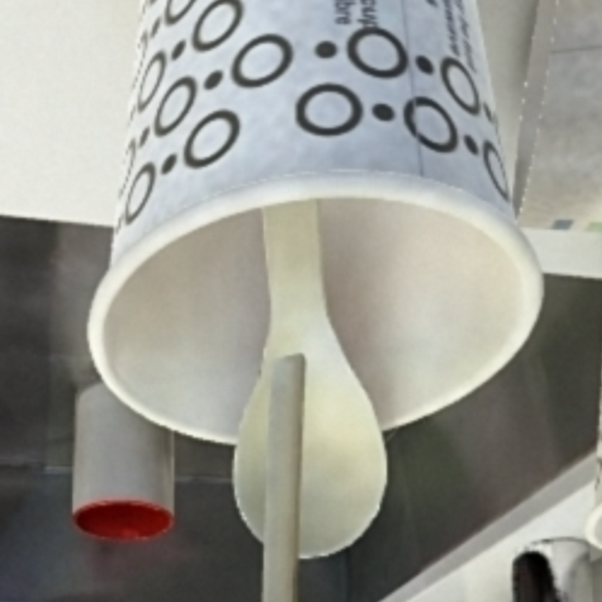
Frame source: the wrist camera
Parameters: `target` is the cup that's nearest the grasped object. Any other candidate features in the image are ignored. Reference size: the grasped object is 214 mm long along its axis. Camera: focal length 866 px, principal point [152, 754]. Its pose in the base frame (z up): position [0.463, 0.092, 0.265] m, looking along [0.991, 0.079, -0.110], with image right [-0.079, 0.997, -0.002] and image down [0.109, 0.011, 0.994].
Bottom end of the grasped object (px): [288, 360]
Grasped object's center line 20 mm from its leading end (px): [288, 453]
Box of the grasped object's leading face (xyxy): [270, 352, 306, 367]
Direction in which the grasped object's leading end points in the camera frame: [0.02, -1.00, 0.10]
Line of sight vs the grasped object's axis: 60.1 deg
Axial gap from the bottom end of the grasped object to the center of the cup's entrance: 0.0023 m
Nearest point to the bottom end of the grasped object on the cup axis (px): [305, 357]
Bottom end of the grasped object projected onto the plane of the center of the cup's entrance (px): [288, 349]
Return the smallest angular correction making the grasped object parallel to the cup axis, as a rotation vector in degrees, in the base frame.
[-1, -1, 0]
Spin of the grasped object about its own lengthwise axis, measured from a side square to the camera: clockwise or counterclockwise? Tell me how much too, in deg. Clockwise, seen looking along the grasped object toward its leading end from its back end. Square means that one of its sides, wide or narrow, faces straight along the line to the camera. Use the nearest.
Unclear from this view: probably between 3.0 deg clockwise and 27.0 deg counterclockwise. A closer look or another angle would help.
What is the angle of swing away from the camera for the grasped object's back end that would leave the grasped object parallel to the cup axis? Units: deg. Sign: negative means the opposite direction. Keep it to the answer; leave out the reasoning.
-0.5
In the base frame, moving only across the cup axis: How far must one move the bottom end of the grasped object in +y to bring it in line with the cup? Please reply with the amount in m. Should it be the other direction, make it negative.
+0.0032
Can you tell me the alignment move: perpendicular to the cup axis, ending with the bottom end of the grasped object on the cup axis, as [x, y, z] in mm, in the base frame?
[-1.1, 3.2, 0.0]
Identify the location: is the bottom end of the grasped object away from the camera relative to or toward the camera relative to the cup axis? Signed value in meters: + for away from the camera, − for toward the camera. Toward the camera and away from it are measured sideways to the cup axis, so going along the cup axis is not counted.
+0.0003
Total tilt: 1.2 deg
